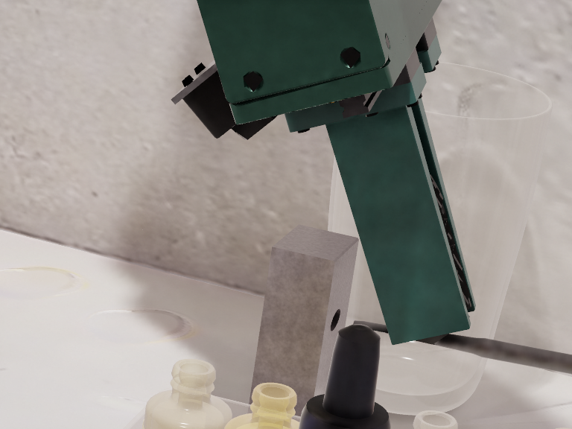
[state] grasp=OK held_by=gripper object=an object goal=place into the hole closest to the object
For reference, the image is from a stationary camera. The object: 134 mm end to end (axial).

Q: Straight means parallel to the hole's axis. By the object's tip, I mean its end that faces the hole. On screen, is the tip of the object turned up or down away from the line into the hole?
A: down
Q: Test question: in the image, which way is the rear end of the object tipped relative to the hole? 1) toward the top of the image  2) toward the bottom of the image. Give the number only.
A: 1
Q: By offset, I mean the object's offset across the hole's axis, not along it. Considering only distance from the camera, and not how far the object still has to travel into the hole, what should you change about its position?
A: Move it farther from the camera
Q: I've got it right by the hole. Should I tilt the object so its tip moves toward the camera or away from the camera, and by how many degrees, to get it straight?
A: Tip away from the camera, 6.3°
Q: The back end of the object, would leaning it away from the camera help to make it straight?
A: No
